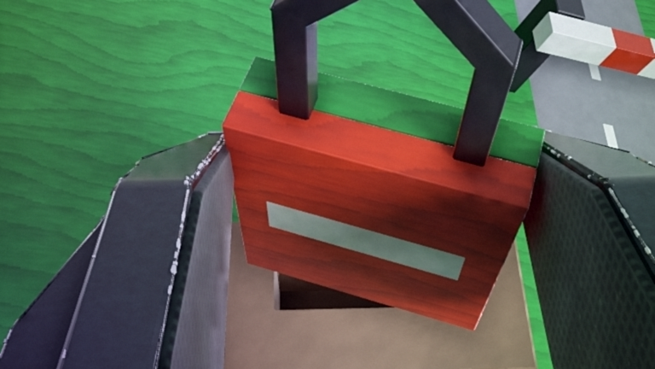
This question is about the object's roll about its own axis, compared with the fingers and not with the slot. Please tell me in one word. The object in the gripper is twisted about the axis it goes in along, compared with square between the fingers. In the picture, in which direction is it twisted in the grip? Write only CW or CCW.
CW
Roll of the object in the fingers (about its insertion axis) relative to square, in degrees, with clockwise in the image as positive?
19°
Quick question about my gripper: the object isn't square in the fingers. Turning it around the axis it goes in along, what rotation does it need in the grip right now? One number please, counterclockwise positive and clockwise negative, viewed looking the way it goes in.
19°
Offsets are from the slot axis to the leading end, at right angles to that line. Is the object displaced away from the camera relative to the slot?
No
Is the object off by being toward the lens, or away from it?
Toward the lens, 8.1 mm.
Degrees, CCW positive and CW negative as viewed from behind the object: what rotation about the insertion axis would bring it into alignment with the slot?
19°
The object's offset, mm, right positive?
-1.9 mm
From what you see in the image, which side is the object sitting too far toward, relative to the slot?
The left
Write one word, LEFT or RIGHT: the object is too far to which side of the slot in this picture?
LEFT
